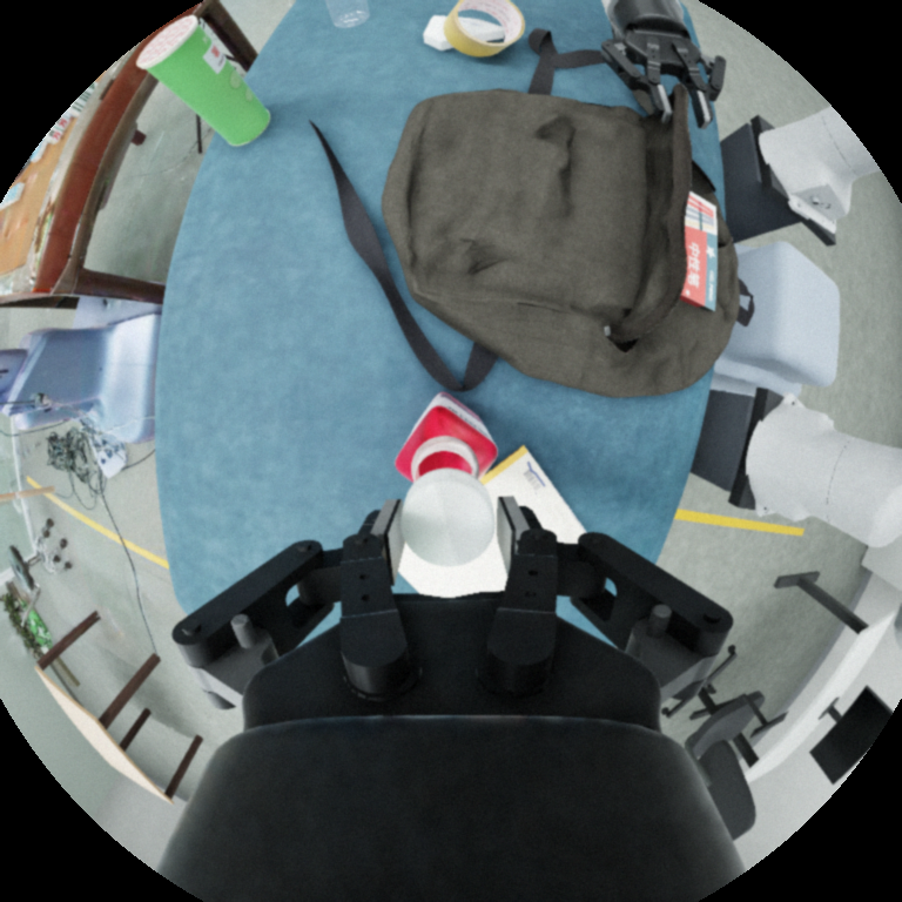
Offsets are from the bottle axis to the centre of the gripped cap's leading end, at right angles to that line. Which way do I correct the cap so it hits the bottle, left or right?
left
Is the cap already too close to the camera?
No
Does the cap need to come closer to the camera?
Yes.
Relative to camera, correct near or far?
Near
